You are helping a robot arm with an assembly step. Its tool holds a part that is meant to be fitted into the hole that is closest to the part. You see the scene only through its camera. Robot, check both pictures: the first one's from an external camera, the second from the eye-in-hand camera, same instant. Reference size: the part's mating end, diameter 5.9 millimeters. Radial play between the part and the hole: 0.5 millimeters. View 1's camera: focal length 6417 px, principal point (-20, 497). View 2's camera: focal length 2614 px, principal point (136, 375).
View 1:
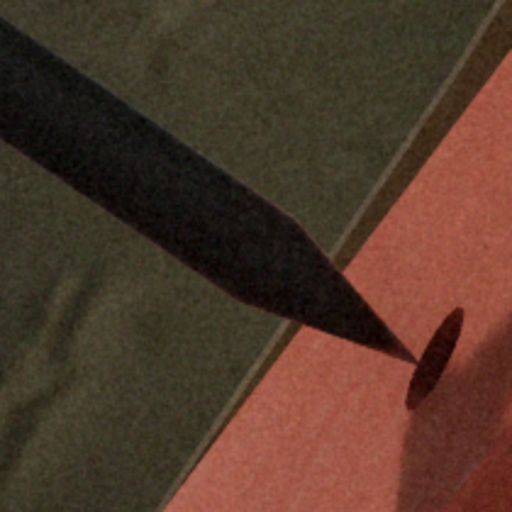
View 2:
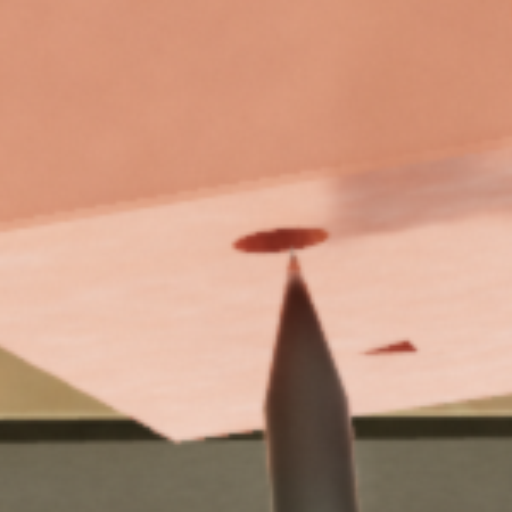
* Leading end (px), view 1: (424, 368)
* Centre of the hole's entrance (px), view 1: (434, 358)
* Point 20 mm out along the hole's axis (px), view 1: (139, 206)
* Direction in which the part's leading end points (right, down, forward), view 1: [0.80, 0.53, 0.29]
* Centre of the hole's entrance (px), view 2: (281, 240)
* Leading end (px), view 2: (291, 245)
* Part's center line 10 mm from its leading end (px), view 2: (304, 377)
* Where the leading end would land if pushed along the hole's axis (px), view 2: (291, 240)
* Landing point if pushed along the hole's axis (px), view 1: (429, 370)
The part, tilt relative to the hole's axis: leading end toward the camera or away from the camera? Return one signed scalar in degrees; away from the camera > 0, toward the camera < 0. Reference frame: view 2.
9.2
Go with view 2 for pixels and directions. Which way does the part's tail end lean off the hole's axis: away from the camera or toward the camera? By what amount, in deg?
9.2° toward
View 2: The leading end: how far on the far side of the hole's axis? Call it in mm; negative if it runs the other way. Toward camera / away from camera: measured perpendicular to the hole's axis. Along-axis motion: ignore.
0
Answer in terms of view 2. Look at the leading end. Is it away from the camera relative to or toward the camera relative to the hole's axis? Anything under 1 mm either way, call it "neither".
neither
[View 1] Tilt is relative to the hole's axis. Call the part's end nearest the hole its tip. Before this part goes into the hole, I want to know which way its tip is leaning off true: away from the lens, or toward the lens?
Away from the lens
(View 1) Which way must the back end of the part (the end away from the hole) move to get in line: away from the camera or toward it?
Away from the camera
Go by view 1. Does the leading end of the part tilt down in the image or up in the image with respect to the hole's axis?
Down
